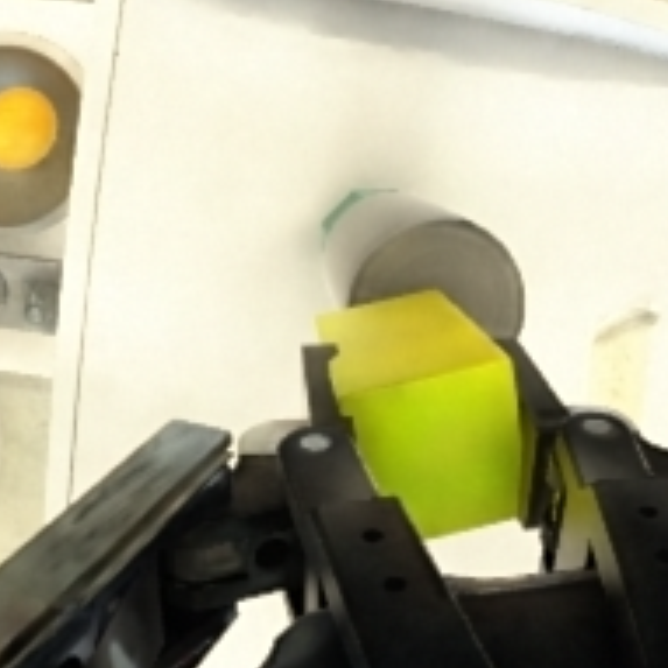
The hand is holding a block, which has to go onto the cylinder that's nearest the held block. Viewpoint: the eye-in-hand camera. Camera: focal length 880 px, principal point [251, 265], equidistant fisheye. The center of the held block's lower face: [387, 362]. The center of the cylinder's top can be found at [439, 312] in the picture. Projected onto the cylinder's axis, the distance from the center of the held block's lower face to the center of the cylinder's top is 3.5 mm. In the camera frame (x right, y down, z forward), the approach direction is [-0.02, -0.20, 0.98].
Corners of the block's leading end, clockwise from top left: [312, 315], [437, 287], [457, 407], [337, 435]
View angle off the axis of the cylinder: 20°
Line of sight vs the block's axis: 18°
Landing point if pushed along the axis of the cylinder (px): [384, 358]
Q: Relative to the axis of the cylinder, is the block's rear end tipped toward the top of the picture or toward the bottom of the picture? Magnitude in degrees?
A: 2° up
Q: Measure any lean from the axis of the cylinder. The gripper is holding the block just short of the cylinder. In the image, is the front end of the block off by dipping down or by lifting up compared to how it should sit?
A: down
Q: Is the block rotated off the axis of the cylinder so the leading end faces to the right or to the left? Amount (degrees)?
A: 1° right
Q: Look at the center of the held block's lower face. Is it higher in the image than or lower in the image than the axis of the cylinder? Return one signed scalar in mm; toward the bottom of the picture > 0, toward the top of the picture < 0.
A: +11
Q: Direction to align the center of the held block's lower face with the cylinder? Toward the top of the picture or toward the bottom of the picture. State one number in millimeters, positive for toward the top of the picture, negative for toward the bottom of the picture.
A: +11
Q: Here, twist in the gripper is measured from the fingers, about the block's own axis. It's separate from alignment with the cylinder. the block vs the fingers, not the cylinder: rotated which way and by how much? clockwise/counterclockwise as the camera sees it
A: counterclockwise, 11°
